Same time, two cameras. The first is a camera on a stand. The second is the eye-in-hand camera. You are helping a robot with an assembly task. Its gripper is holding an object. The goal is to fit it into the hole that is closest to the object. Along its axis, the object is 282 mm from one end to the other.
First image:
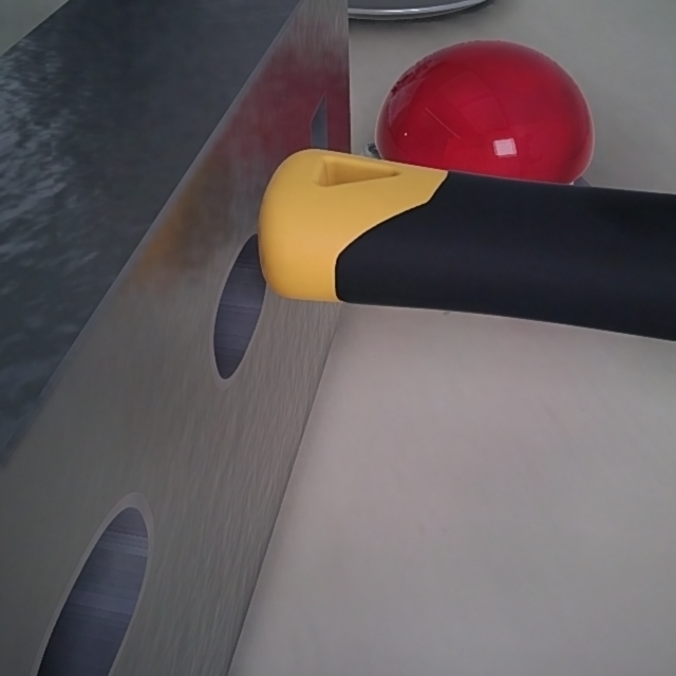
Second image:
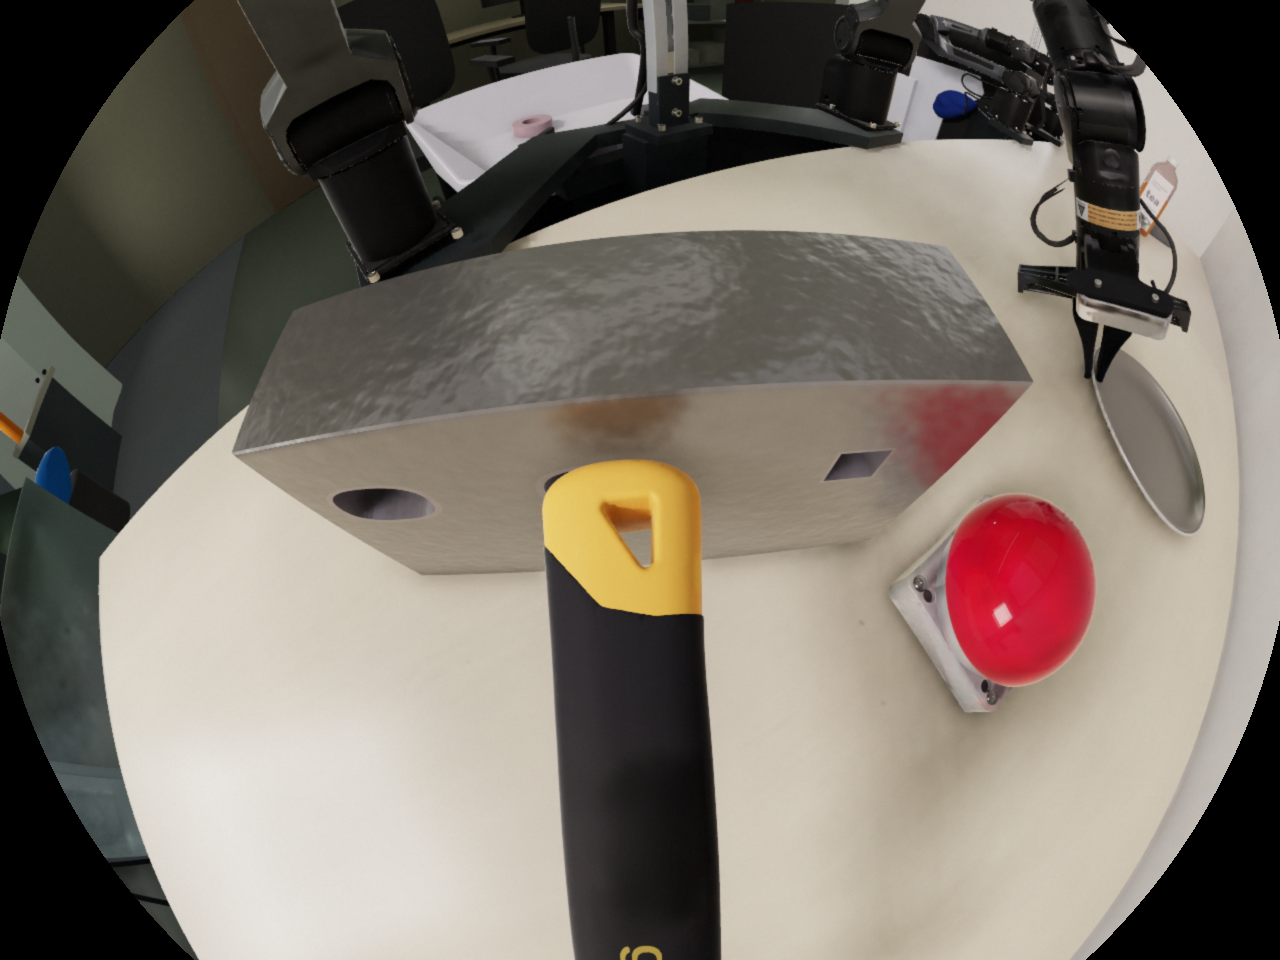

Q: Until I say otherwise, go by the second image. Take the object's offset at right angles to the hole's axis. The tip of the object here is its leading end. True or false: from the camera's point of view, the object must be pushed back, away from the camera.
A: True

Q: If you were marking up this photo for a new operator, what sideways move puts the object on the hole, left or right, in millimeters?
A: Left, 2.8 mm

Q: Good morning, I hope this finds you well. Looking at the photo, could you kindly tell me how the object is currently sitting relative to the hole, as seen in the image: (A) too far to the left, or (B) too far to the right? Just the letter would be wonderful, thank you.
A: B

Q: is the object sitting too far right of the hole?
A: yes
